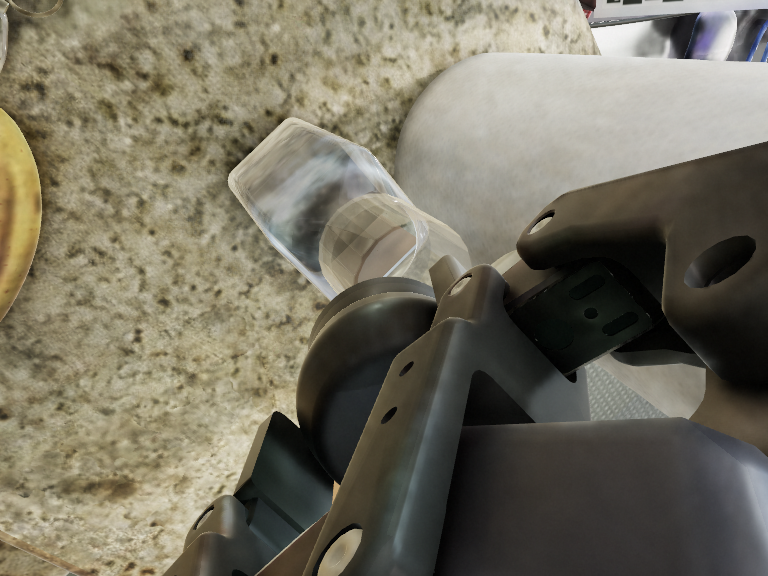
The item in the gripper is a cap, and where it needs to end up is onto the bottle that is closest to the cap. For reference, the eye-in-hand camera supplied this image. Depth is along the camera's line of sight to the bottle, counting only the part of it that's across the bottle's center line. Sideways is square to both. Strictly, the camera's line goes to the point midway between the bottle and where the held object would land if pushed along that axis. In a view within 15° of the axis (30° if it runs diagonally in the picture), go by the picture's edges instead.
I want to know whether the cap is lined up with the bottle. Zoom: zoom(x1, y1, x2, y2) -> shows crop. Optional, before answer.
zoom(150, 150, 530, 530)
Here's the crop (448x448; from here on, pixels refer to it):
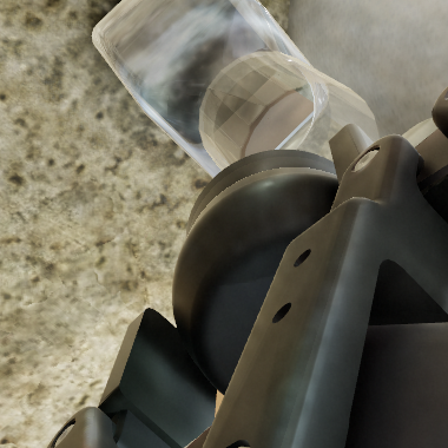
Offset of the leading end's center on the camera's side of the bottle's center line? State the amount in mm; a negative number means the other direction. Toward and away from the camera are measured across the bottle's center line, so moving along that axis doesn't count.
+5
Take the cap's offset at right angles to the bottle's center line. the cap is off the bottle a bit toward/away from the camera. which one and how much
toward, 5 mm
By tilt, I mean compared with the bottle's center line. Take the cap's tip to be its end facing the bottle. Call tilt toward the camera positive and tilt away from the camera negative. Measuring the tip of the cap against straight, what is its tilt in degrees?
-15°
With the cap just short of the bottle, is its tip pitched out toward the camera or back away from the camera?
Back away from the camera
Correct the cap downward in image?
No
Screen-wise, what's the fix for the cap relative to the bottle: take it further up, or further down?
Take it further up on the screen.
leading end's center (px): (281, 239)
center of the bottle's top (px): (314, 159)
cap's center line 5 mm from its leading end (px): (283, 247)
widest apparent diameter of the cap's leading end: 189 px
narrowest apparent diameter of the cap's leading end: 172 px
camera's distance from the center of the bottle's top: 19.5 cm
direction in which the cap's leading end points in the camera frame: [-0.11, -0.30, 0.95]
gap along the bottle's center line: 22 mm
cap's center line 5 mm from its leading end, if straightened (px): (289, 248)
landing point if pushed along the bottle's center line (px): (249, 202)
